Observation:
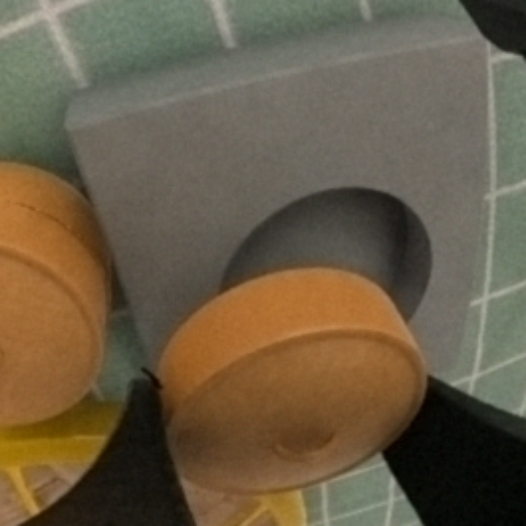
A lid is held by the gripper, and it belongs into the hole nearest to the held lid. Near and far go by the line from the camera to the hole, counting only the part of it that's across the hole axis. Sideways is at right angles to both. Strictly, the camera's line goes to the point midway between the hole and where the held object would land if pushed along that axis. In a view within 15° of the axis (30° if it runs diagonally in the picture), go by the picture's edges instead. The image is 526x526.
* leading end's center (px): (282, 369)
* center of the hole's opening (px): (330, 293)
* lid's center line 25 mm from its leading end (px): (308, 456)
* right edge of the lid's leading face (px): (398, 317)
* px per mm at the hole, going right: 3.7
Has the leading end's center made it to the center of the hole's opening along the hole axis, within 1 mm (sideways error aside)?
no
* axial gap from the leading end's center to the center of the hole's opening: 19 mm
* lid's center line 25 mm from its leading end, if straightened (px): (308, 453)
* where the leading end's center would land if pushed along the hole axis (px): (266, 318)
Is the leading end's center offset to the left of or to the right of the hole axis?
left
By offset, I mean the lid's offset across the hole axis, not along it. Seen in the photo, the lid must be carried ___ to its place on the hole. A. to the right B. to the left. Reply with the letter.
A
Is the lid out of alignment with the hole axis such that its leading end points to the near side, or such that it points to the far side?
near side
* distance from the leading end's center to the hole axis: 19 mm
